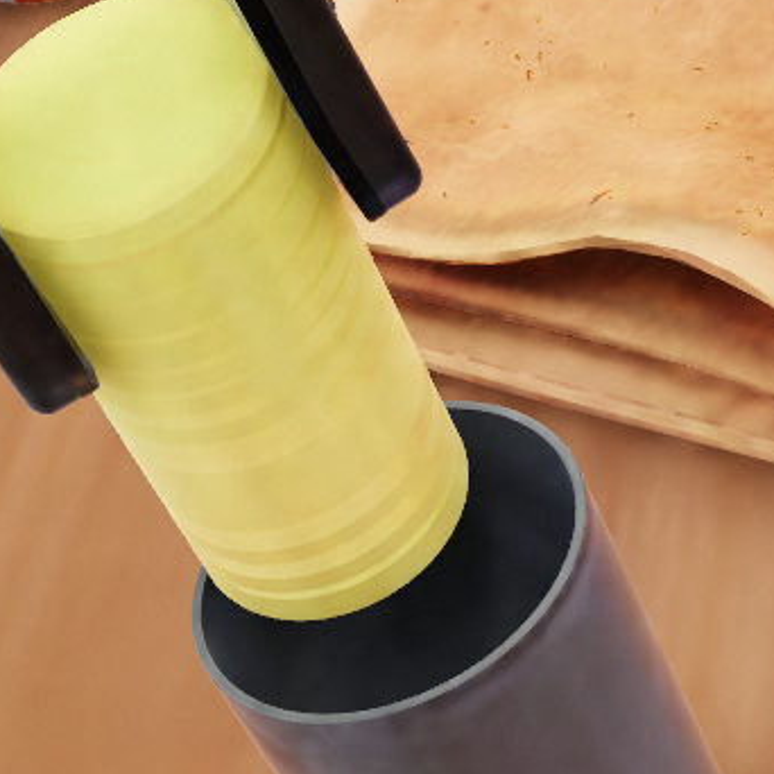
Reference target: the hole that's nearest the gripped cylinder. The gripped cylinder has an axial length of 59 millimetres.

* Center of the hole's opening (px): (384, 554)
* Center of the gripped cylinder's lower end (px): (333, 503)
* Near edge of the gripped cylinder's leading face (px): (386, 598)
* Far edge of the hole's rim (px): (321, 444)
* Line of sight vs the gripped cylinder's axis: 42°
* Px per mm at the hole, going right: 9.7
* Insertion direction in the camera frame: [0.38, 0.65, 0.66]
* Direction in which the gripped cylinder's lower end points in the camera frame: [0.33, 0.57, 0.75]
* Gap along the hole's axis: 4.8 mm
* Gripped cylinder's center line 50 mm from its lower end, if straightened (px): (126, 140)
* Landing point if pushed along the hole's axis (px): (350, 533)
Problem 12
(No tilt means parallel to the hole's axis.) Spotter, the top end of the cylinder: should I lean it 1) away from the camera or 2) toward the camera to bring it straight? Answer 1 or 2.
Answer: 1
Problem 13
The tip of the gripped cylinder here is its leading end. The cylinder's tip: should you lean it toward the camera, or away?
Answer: toward
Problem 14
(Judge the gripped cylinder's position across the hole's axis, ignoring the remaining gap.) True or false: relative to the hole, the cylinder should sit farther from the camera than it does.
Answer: False
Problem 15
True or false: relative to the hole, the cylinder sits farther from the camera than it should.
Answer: True
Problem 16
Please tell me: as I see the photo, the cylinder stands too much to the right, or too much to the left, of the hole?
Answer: Too much to the left
